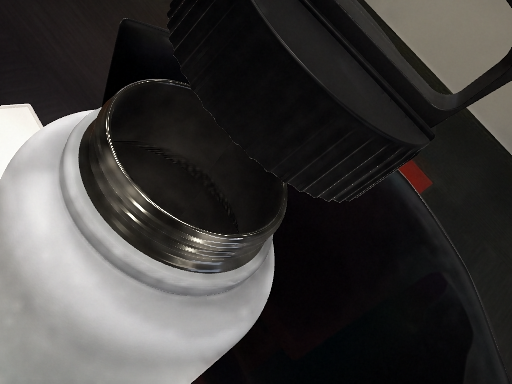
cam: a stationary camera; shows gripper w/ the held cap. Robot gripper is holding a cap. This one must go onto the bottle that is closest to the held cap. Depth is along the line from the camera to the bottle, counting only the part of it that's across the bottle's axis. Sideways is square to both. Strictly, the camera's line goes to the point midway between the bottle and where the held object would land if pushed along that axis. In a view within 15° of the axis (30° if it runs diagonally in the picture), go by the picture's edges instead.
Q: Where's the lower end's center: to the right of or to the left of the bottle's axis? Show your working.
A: Lower end at (275, 92), bottle at (203, 152)
Gap along the axis ≈ 27.0 mm
Pushed straight on, it lands at (223, 158)
Its miss has a component of 19.7 px right
Scale that way ≈ 3.56 px/mm
Offset = 19.7 / 3.56 = 5.5 mm
Final answer: Right
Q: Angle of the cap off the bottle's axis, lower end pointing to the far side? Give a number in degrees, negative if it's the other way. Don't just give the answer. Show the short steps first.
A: If it were straight, the cap would be seen about 61° from end-on
It's seen about 66° from end-on
Its rear end leans 66 - 61 = 5° to the far side, so its lower end points to the near side
Final answer: -5
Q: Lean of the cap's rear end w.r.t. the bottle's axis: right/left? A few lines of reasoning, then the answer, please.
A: Lower end at (275, 92)
30 mm back along its center line: (361, 9)
If it were straight, that would be at (347, 1)
The difference has a component of 16.8 px right
At about 4.35 px/mm, that's 16.8 / 4.35 = 3.9 mm
Its rear end leans asin(3.9 / 30) = 7° that way, so its lower end points left
Final answer: Right
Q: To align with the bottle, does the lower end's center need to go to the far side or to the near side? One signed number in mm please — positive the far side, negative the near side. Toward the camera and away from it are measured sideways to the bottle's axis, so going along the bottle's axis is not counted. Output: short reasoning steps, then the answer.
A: Lower end at (275, 92), bottle at (203, 152)
Gap along the axis ≈ 27.0 mm
Pushed straight on, it lands at (223, 158)
Its miss has a component of 7.9 px to the far side
Scale that way ≈ 2.16 px/mm
Offset = 7.9 / 2.16 = 3.7 mm
Final answer: -3.7
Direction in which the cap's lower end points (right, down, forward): [-0.65, 0.56, 0.52]
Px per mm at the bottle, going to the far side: 2.2
